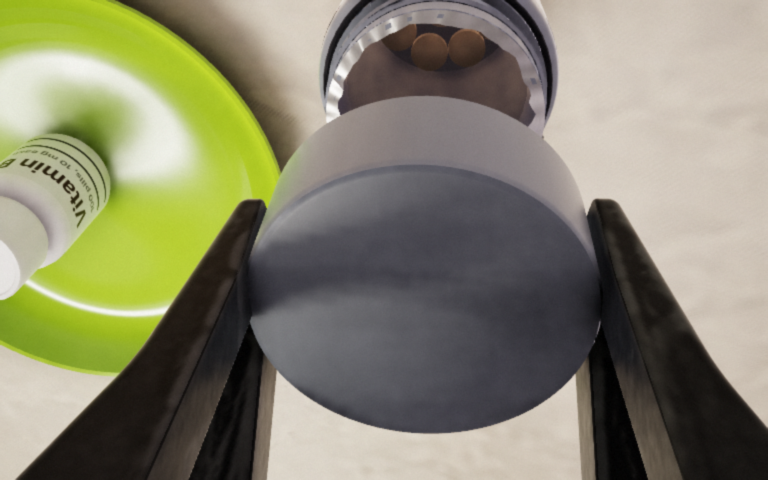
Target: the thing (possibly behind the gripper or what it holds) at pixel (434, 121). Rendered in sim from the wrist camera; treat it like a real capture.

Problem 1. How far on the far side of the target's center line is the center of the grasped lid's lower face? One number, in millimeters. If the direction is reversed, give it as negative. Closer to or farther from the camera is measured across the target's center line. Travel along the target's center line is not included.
7.8
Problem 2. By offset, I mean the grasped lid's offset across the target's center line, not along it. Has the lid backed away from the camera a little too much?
Yes
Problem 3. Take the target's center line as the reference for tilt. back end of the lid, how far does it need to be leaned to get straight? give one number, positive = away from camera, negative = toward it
-5.0°
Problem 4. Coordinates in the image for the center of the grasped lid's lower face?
(424, 241)
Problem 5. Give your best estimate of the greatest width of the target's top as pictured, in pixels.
221
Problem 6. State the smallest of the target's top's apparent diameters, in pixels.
206
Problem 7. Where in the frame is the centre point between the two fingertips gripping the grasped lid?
(424, 225)
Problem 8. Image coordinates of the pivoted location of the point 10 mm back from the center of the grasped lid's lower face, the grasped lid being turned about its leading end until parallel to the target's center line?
(422, 276)
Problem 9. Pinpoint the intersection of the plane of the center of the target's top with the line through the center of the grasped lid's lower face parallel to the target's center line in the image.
(431, 159)
